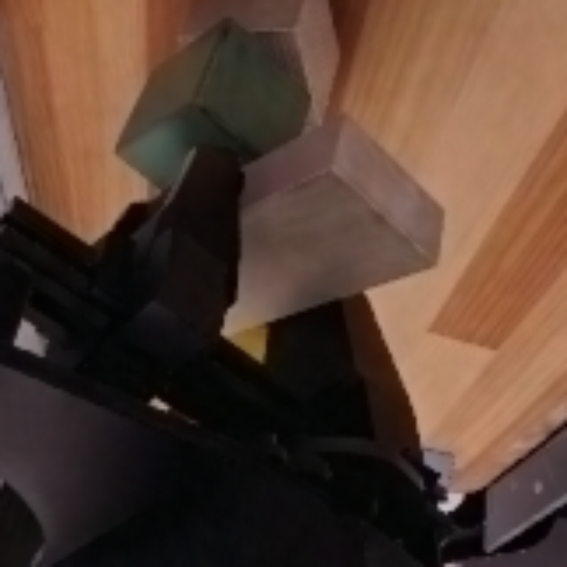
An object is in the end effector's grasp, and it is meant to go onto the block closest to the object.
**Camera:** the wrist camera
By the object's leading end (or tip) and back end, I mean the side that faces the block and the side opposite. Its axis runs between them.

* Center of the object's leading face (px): (237, 235)
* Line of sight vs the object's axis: 54.9°
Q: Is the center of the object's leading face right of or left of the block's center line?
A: Right
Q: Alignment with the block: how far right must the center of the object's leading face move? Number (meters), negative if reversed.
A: -0.013
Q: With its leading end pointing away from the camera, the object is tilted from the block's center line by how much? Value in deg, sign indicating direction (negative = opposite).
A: 0.4
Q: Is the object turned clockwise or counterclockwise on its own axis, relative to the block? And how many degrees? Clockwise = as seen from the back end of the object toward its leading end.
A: 1.1° counterclockwise
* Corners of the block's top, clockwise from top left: (107, 153), (193, 99), (291, 185), (203, 226)
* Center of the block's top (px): (198, 169)
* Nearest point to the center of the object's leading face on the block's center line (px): (184, 206)
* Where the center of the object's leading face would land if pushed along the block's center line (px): (249, 198)
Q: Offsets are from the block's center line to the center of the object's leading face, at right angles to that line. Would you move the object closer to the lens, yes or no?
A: Yes
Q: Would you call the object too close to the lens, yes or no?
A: No
